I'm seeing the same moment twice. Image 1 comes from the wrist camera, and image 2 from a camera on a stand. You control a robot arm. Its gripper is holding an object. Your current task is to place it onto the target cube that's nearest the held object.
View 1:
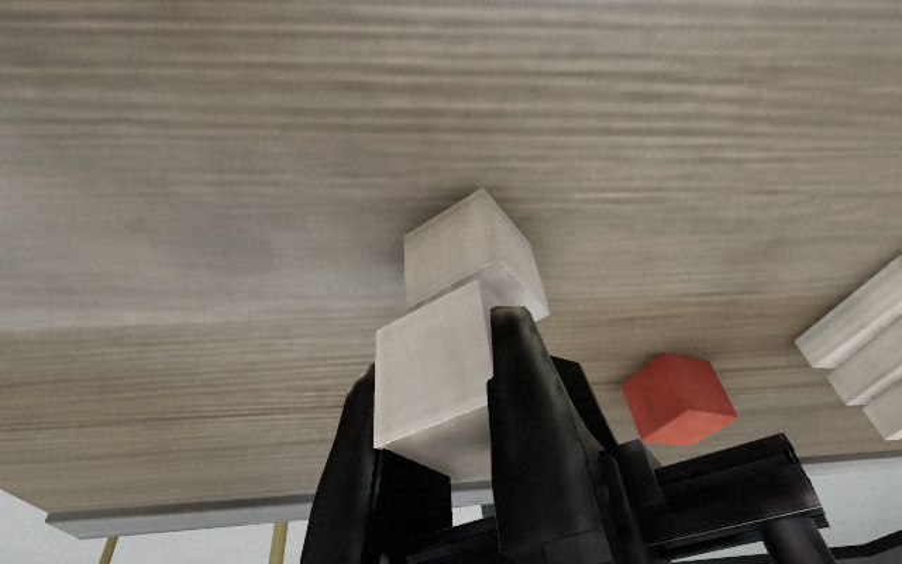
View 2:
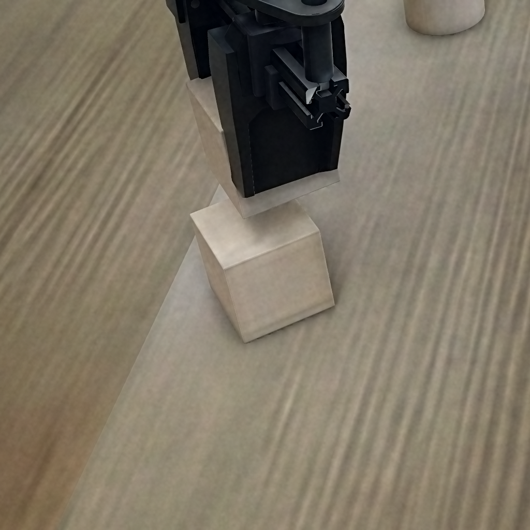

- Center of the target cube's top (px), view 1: (480, 312)
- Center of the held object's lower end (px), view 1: (459, 333)
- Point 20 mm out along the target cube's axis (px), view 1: (491, 377)
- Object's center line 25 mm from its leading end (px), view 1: (471, 432)
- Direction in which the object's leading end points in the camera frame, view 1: [-0.08, -0.75, 0.66]
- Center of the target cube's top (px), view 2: (252, 221)
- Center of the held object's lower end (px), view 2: (273, 174)
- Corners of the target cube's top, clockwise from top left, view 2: (188, 213), (280, 177), (320, 229), (222, 269)
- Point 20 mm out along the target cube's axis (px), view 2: (238, 163)
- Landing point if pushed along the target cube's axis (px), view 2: (280, 205)
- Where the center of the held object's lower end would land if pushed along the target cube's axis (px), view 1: (455, 298)
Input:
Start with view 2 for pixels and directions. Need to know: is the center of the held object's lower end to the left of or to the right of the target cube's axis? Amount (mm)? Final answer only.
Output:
Right, 8.5 mm
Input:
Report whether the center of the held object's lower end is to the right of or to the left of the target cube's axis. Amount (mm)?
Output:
Right, 8.5 mm
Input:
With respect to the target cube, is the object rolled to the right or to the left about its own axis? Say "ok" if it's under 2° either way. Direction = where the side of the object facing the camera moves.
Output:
ok
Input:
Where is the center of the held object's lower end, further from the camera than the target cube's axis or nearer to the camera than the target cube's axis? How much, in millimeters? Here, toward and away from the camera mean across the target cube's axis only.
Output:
Further, 3.9 mm
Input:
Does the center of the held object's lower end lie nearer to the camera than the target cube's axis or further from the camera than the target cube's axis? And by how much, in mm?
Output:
Further, 3.9 mm
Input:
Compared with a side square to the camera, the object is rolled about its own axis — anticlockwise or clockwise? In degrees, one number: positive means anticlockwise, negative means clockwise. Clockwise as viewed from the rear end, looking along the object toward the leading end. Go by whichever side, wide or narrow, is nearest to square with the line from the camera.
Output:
14
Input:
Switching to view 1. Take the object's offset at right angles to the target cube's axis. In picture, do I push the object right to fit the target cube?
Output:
Yes
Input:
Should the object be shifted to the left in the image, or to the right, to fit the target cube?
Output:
It should be shifted to the right.
